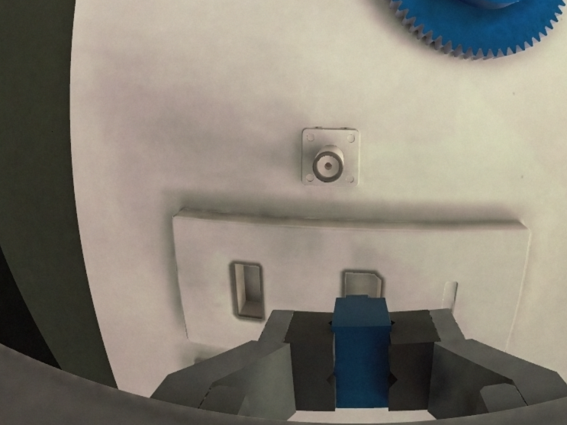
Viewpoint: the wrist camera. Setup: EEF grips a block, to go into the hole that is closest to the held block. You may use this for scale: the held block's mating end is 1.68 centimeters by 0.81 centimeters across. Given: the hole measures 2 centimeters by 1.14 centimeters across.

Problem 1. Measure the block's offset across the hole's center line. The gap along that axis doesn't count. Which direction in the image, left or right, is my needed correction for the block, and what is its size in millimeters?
Right, 0.6 mm
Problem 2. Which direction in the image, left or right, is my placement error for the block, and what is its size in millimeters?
Left, 0.6 mm
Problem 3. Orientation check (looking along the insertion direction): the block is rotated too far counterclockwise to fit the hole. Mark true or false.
True
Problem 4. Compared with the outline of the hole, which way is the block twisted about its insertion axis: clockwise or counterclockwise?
It's twisted counterclockwise.
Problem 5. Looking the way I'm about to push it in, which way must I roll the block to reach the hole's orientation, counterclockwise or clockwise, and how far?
Clockwise, 3°.
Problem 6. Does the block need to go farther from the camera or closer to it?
Farther from the camera, by 4.4 mm.
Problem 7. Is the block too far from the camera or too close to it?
Too close to the camera, by 4.4 mm.
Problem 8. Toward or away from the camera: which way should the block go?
Away from the camera
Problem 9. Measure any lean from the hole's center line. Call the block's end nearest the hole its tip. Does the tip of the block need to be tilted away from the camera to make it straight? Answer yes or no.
no
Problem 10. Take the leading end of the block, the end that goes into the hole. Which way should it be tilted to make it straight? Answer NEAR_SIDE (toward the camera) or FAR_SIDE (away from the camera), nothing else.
NEAR_SIDE
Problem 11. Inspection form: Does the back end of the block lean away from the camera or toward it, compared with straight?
The back end leans 10° toward the camera.
